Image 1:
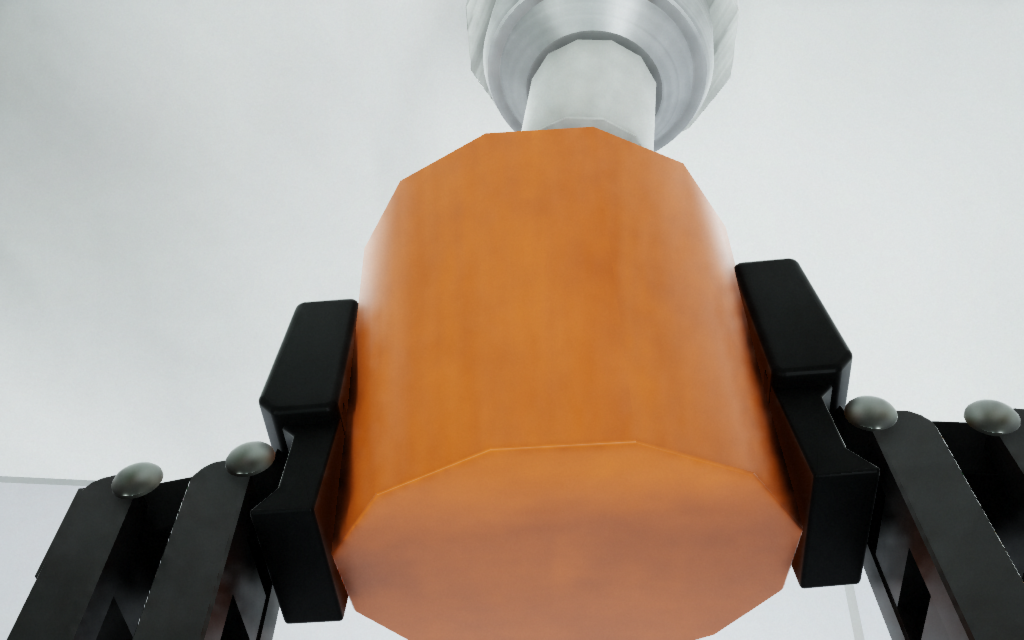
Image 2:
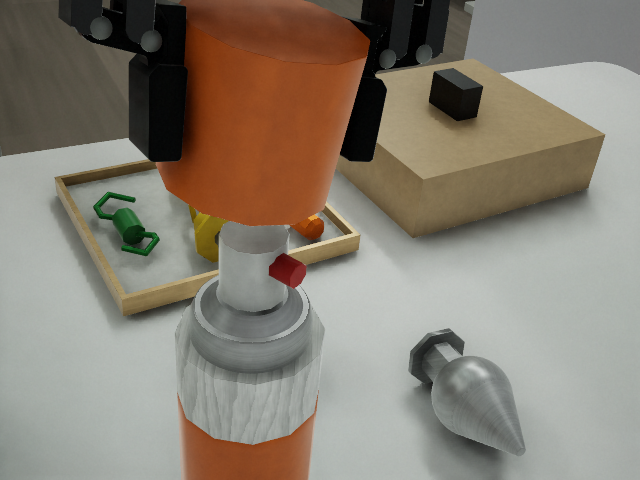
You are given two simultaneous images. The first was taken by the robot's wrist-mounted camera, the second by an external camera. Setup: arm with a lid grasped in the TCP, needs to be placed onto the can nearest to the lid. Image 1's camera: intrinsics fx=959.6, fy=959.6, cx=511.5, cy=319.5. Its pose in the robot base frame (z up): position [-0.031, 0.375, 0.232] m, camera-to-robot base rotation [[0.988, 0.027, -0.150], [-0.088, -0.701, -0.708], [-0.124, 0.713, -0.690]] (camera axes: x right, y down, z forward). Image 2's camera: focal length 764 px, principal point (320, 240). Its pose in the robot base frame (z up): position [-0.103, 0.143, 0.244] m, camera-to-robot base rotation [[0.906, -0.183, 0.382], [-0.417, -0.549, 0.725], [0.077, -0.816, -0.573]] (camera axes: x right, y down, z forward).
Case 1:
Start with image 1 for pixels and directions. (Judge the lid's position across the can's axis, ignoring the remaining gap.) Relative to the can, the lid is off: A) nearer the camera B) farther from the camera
B

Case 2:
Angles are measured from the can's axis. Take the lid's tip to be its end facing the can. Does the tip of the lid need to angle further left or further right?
Further right

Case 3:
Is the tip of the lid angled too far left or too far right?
Too far left

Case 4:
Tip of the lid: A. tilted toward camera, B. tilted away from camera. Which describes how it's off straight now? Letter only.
A

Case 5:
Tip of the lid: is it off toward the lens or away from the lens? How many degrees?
Toward the lens, 2°
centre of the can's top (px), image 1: (583, 175)
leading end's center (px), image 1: (545, 269)
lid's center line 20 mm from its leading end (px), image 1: (554, 402)
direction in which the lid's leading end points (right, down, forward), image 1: [-0.03, -0.75, 0.67]
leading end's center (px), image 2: (244, 177)
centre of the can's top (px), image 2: (254, 233)
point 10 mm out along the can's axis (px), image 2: (255, 201)
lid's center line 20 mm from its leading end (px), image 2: (259, 104)
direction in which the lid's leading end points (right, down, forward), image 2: [-0.23, 0.80, 0.55]
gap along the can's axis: 18 mm
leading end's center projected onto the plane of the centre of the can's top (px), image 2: (243, 236)
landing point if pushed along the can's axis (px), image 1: (559, 178)
